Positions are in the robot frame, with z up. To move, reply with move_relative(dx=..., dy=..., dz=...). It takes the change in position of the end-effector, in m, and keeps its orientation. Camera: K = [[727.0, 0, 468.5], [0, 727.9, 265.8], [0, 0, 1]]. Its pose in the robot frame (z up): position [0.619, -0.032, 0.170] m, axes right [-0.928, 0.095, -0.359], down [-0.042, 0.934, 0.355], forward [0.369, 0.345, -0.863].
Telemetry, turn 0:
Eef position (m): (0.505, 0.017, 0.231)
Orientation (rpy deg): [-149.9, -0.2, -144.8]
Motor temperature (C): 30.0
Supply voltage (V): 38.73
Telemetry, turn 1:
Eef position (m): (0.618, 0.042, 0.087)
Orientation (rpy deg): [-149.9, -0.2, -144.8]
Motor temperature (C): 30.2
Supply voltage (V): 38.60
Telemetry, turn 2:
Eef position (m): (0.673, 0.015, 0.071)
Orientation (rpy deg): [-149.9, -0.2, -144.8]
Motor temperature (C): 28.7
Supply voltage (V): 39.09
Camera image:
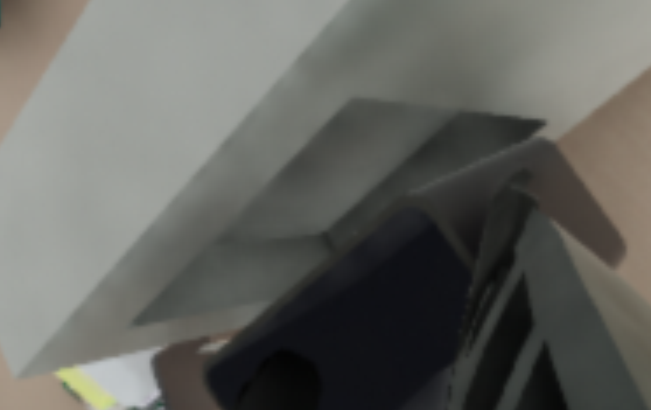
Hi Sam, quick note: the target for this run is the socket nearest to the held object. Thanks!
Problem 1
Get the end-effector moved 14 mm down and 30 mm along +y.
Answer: move_relative(dx=0.000, dy=0.030, dz=-0.014)
